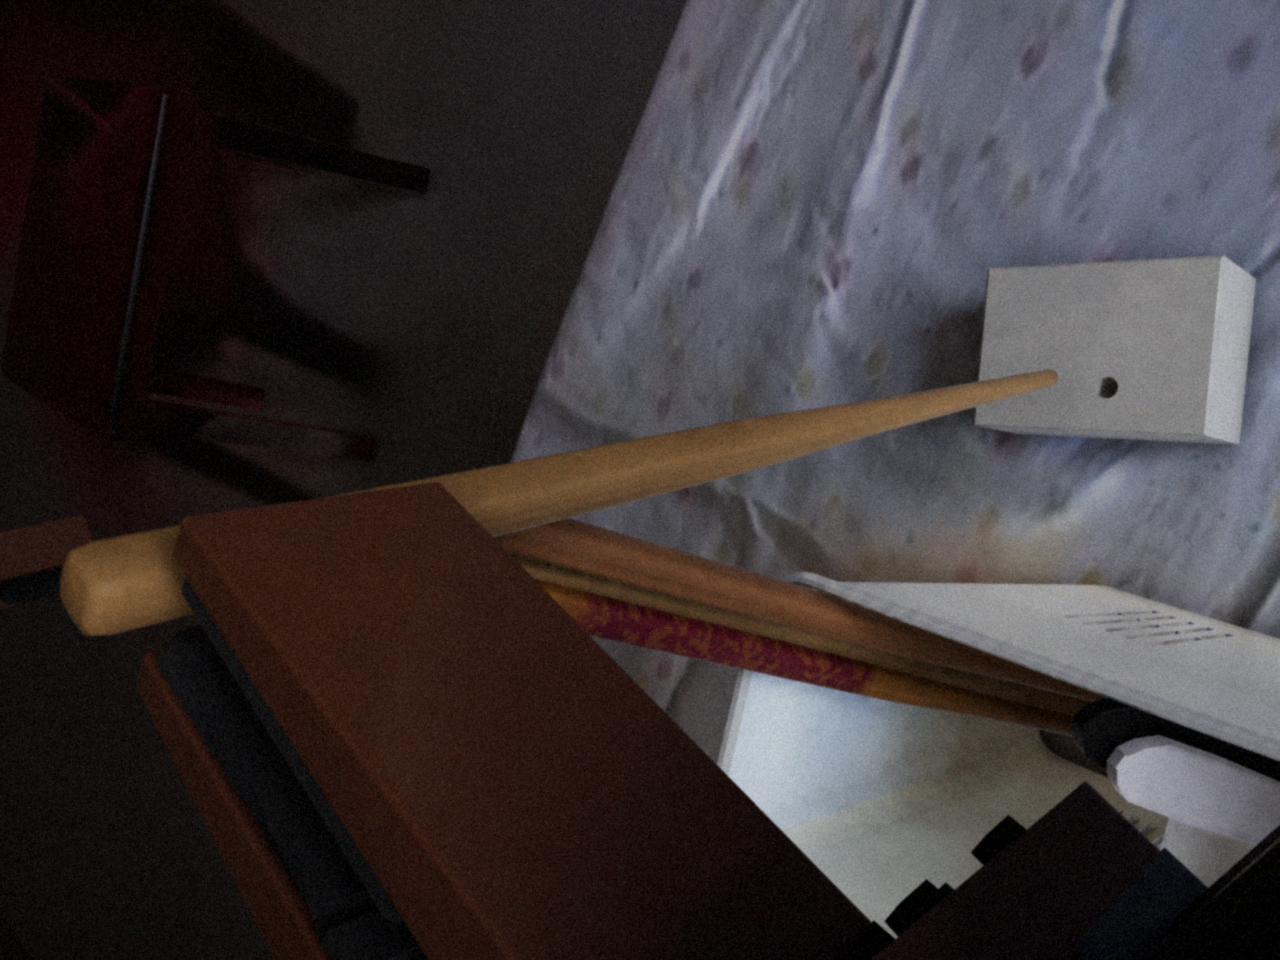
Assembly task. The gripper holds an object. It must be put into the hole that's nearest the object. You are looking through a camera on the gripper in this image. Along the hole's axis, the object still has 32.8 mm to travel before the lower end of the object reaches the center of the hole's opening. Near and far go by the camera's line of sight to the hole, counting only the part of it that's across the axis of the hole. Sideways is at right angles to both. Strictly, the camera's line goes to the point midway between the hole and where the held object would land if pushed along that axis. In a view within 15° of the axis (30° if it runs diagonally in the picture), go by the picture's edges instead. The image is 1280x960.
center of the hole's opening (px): (1106, 387)
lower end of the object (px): (1051, 377)
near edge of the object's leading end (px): (1059, 379)
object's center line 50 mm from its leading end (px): (975, 394)
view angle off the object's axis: 19°
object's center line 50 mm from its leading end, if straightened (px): (964, 351)
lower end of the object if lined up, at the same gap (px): (1061, 373)
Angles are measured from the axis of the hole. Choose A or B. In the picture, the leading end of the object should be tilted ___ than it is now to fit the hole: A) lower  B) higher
A
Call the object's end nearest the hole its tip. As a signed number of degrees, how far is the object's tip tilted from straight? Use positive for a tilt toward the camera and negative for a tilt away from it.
-7°
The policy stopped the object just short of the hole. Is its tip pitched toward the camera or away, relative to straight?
Its tip is pitched away from the camera.
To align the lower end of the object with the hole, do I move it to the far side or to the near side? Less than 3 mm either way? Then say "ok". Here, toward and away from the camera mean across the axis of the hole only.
ok
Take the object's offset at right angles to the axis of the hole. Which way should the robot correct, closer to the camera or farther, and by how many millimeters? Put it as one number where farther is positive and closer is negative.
-2 mm
